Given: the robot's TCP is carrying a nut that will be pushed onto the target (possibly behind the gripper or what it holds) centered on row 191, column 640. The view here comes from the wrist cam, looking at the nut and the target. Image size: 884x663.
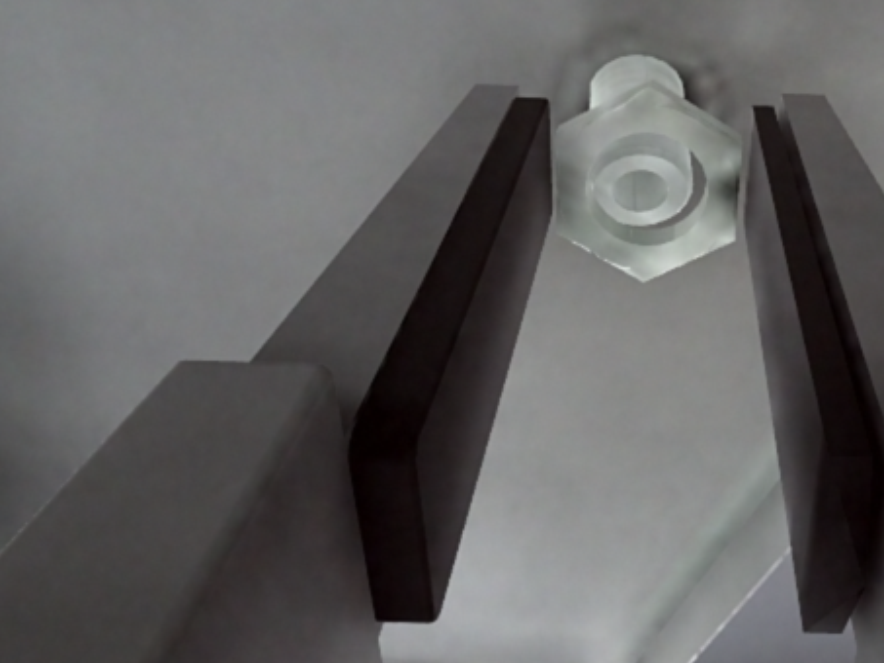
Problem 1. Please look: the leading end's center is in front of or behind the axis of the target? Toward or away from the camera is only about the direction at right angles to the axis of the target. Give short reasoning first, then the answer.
Leading end at (648, 176), target at (640, 191)
Gap along the axis ≈ 3.1 mm
Pushed straight on, it lands at (647, 156)
Its miss has a component of 35.2 px toward the viewer
Scale that way ≈ 7.5 px/mm
Offset = 35.2 / 7.5 = 4.7 mm
So: in front

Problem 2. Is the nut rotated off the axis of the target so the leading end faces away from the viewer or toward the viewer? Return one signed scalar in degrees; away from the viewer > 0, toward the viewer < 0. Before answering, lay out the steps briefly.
If it were straight, the nut would be seen about 41° from end-on
It's seen about 22° from end-on
Its back end leans 41 - 22 = 19° toward the viewer, so its leading end points away from the viewer
So: 19

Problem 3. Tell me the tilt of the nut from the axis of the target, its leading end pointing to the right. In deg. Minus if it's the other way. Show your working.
Leading end at (648, 176)
10 mm back along its center line: (643, 219)
If it were straight, that would be at (651, 250)
The difference has a component of 7.3 px to the left
At about 11.52 px/mm, that's 7.3 / 11.52 = 0.6 mm
Its back end leans asin(0.6 / 10) = 3° that way, so its leading end points to the right
So: 3

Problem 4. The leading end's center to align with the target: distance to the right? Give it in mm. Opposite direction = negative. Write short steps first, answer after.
Leading end at (648, 176), target at (640, 191)
Gap along the axis ≈ 3.1 mm
Pushed straight on, it lands at (647, 156)
Its miss has a component of 8.3 px to the right
Scale that way ≈ 9.86 px/mm
Offset = 8.3 / 9.86 = 0.8 mm
So: -0.8

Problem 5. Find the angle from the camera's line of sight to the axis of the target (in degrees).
42°

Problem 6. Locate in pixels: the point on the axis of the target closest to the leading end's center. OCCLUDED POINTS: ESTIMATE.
(641, 212)
